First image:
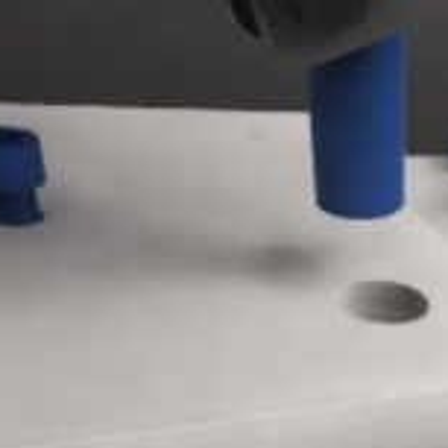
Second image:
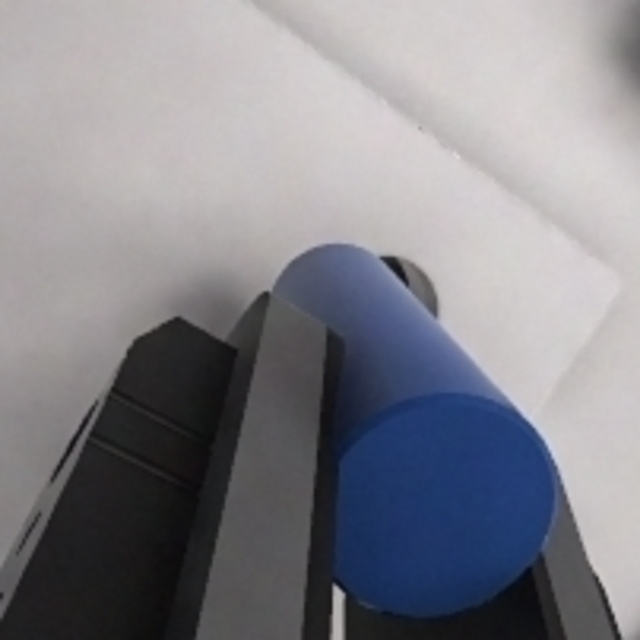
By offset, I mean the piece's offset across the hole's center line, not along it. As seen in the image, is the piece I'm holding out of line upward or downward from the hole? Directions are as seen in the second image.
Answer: upward
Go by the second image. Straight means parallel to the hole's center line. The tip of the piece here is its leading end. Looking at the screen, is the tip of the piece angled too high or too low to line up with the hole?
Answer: Too high
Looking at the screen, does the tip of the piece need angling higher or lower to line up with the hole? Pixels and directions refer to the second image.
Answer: Lower
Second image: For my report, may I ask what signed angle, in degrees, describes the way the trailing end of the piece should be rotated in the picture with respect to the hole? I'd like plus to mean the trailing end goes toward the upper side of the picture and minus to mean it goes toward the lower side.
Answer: +2°
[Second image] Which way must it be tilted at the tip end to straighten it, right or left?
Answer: left
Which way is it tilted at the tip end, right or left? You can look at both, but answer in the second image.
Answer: right
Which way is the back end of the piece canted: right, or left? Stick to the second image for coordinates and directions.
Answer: It's canted left.
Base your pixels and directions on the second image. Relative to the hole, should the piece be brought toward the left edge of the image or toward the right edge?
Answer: It should be brought toward the right edge.
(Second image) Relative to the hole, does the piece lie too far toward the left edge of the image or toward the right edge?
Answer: It lies too far toward the left edge.
